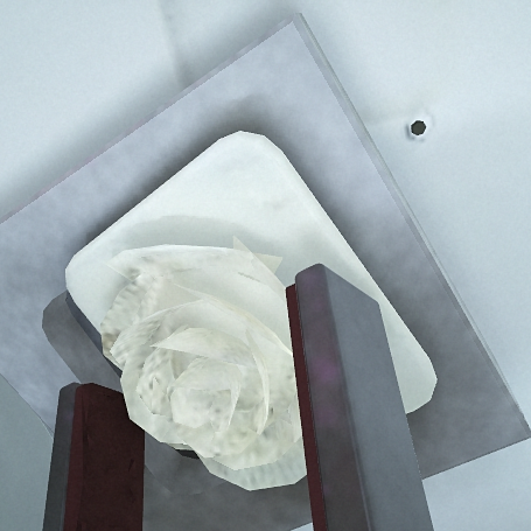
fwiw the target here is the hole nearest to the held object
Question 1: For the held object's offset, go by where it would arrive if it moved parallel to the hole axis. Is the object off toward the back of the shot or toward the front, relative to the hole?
Toward the front
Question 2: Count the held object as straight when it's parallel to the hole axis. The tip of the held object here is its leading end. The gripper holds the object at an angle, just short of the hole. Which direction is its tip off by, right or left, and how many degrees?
Right, 10 degrees
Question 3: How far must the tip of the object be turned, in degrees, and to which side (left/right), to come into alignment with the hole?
10 degrees, left
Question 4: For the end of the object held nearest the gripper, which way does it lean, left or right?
left
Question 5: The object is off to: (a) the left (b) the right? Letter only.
b
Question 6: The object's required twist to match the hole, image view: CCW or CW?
CW
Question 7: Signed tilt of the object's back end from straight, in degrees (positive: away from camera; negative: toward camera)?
+9°
